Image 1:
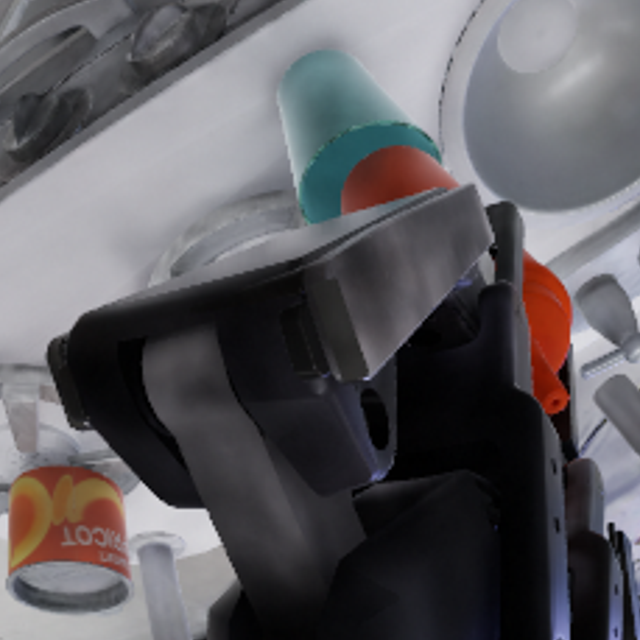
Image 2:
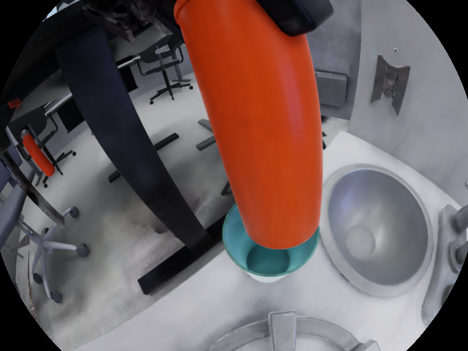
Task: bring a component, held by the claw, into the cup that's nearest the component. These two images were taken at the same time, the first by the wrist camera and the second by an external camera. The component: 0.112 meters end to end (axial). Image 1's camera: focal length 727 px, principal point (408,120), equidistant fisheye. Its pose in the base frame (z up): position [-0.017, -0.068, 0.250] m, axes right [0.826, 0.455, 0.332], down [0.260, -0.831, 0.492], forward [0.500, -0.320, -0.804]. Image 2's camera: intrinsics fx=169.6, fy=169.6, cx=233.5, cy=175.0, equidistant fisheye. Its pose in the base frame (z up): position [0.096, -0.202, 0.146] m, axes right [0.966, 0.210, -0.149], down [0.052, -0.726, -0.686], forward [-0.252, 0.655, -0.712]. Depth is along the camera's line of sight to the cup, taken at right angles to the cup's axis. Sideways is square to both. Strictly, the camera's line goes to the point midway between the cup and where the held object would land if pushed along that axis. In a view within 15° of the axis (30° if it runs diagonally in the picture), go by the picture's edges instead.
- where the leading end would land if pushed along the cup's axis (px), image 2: (280,224)
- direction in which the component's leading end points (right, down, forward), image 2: [0.26, 0.82, 0.50]
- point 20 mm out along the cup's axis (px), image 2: (272,205)
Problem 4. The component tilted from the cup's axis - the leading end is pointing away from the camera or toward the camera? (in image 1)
away
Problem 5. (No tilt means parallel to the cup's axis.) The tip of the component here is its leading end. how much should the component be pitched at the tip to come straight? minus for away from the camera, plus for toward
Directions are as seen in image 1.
+15°
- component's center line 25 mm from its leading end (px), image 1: (417,227)
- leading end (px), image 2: (281,217)
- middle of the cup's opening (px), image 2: (271,227)
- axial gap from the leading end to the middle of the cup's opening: 7.0 mm
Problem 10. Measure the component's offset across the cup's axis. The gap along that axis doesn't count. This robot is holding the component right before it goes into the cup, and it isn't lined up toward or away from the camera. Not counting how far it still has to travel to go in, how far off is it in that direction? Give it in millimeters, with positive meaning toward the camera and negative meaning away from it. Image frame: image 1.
-2.2 mm
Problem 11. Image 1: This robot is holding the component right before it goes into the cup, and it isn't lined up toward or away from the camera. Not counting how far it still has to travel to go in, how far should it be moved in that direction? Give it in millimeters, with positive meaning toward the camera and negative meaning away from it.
+2.2 mm
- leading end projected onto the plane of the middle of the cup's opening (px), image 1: (387,184)
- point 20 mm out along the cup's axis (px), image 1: (392,224)
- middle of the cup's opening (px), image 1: (372,186)
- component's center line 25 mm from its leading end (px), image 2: (275,172)
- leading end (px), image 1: (394,197)
